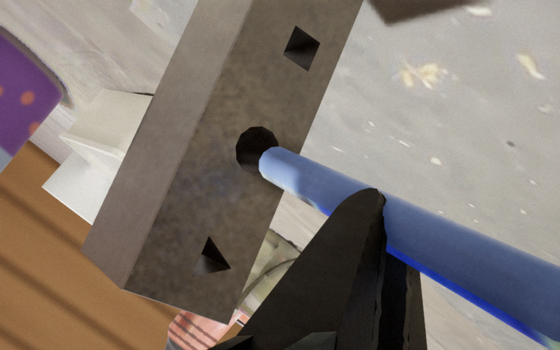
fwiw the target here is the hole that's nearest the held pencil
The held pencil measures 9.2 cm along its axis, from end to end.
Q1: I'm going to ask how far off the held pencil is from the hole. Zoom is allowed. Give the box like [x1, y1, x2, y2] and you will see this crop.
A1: [180, 70, 360, 250]
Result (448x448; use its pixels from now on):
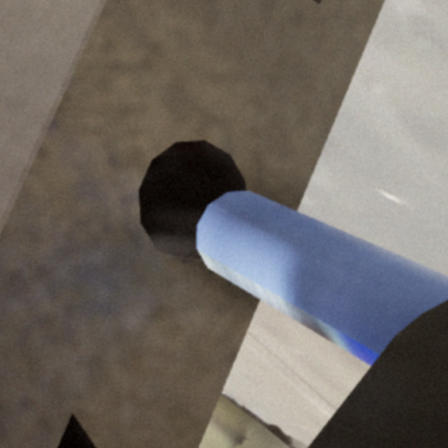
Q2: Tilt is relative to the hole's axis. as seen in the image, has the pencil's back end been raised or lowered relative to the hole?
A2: it's been lowered.
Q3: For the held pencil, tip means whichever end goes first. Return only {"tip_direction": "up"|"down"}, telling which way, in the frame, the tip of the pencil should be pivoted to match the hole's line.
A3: {"tip_direction": "down"}
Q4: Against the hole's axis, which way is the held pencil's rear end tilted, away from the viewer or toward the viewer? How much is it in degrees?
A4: 6° toward
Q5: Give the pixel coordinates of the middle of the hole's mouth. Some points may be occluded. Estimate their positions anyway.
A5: (194, 201)
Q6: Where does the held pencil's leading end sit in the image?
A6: (237, 234)
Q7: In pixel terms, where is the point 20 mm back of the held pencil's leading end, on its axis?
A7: (333, 283)
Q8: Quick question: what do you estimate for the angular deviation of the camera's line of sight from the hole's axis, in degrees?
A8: 28
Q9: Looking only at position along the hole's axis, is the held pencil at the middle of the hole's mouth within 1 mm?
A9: No
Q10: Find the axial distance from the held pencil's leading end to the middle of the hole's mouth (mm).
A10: 8.6
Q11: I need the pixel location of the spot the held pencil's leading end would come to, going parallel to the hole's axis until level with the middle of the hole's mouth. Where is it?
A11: (194, 230)
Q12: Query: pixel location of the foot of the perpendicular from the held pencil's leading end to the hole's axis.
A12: (237, 203)
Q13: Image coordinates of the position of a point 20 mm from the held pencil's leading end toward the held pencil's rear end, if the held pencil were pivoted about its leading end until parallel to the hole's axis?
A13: (361, 244)
